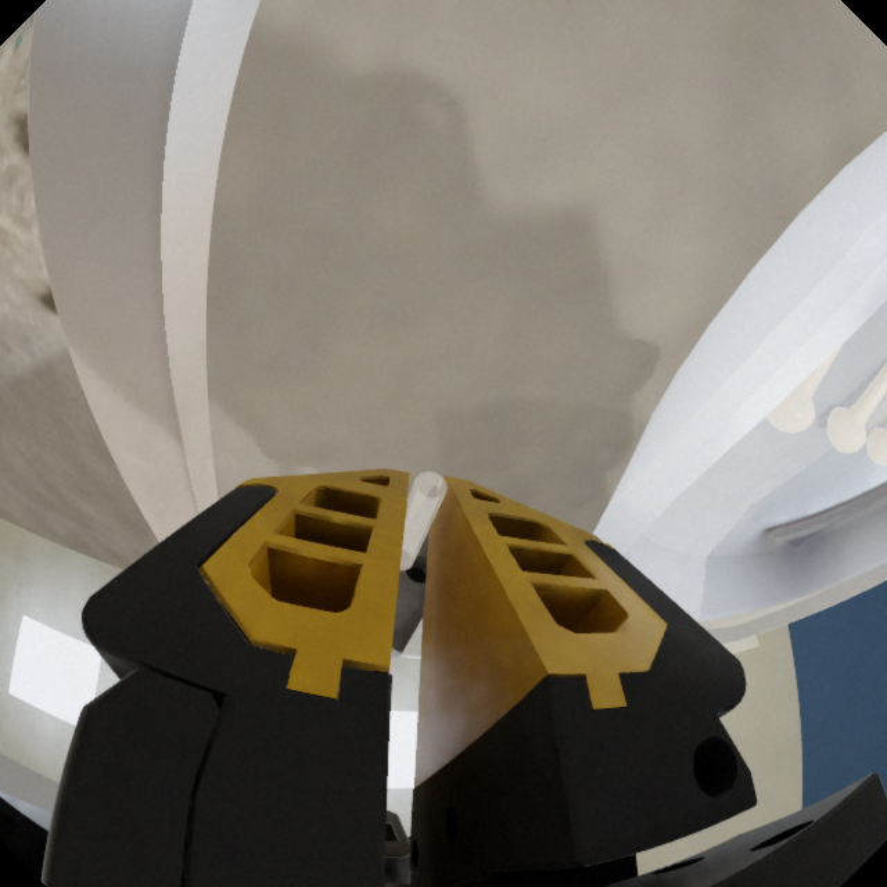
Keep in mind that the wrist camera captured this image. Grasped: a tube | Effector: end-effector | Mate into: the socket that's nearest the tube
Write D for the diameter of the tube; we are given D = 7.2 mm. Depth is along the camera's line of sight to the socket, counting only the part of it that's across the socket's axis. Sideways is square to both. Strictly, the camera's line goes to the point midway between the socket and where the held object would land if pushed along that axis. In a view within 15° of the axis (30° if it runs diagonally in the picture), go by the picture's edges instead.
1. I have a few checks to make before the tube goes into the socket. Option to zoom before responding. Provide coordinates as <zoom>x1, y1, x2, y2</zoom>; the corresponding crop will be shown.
<zoom>330, 490, 470, 630</zoom>
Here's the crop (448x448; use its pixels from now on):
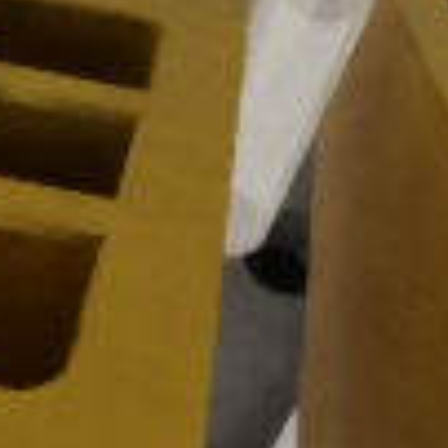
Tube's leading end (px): (229, 218)
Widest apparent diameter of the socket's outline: 93 px
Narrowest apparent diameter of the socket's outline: 85 px
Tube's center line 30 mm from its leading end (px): (290, 65)
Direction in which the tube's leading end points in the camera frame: [-0.23, 0.59, 0.77]
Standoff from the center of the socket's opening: 4.0 mm
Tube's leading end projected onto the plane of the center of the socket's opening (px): (224, 232)
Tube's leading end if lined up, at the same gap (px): (295, 238)
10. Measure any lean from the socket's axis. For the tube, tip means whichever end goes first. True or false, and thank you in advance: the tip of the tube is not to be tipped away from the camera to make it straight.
False
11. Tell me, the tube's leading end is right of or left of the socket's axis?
Left
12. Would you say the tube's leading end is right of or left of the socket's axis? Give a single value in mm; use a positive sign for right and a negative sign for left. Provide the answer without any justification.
-6.0
